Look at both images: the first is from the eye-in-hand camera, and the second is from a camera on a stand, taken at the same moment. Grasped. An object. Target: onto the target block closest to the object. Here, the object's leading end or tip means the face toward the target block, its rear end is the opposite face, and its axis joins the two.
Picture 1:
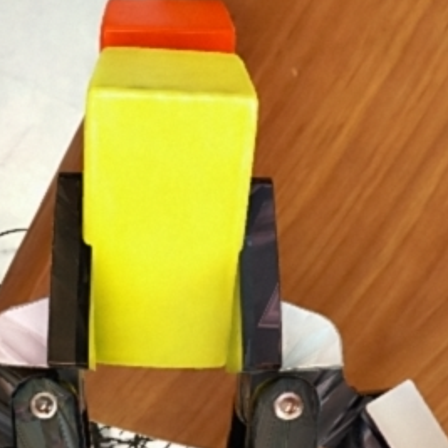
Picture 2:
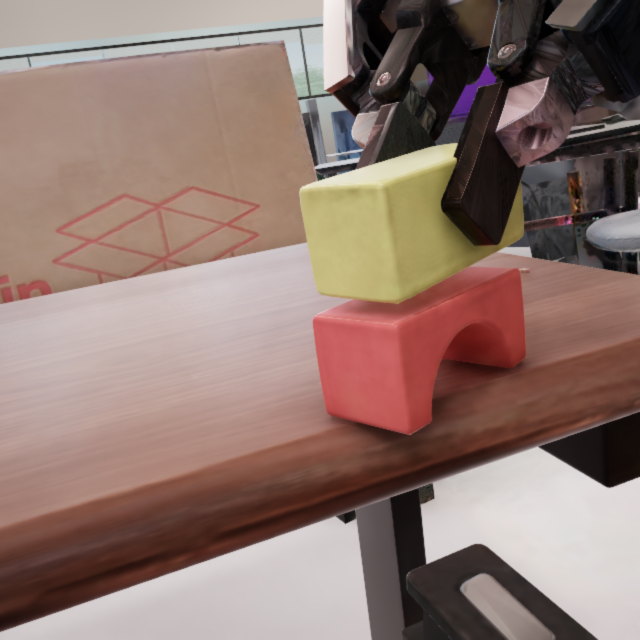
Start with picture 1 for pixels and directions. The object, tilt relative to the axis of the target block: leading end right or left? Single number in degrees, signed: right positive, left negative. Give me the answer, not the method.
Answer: 1

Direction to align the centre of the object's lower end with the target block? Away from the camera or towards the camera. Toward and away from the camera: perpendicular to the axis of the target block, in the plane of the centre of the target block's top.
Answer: Towards

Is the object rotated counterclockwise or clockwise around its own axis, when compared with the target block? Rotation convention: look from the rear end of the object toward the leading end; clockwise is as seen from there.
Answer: Clockwise

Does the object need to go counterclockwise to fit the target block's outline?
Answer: Yes

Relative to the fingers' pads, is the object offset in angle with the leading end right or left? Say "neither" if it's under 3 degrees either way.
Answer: neither

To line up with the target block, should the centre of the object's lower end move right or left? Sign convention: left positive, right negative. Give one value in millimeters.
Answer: -0.3

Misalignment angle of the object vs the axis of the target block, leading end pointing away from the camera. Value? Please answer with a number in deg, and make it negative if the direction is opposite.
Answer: 4

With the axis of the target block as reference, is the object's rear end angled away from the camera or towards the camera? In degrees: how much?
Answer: Towards, 4 degrees
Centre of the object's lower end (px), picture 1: (163, 179)
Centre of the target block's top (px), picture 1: (163, 154)
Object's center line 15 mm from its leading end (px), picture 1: (164, 211)
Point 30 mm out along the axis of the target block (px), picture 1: (167, 227)
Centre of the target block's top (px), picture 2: (421, 289)
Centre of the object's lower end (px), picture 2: (425, 265)
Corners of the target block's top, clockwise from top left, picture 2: (309, 315), (438, 264), (522, 266), (398, 325)
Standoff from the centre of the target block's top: 6.1 mm
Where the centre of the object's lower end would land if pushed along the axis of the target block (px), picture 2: (428, 286)
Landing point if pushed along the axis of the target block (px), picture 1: (162, 166)

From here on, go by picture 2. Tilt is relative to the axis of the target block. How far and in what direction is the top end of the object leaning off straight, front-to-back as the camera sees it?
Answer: 4° toward the camera

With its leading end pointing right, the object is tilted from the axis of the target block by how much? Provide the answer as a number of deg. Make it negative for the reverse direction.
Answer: 2

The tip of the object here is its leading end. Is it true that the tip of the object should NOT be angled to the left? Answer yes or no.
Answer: no
